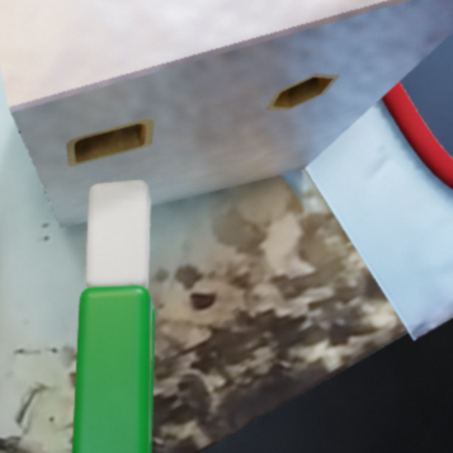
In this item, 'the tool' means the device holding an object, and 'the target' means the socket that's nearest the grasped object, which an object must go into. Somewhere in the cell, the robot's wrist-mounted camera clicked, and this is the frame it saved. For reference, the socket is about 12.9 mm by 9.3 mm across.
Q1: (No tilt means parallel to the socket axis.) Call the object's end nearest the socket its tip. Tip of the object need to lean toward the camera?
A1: Yes
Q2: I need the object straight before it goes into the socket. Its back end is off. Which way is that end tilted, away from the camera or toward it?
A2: Toward the camera.
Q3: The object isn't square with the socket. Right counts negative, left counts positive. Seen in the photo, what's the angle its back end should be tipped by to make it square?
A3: -12°
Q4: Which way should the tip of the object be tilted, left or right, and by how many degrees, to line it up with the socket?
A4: Left, 12 degrees
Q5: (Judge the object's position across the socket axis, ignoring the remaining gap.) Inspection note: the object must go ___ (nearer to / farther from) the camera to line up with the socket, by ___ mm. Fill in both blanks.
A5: Farther from, 5.3 mm
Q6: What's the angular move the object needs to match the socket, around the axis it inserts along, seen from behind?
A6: 8 degrees clockwise
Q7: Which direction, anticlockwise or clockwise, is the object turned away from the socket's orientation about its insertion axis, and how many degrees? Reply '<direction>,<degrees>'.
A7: anticlockwise,8
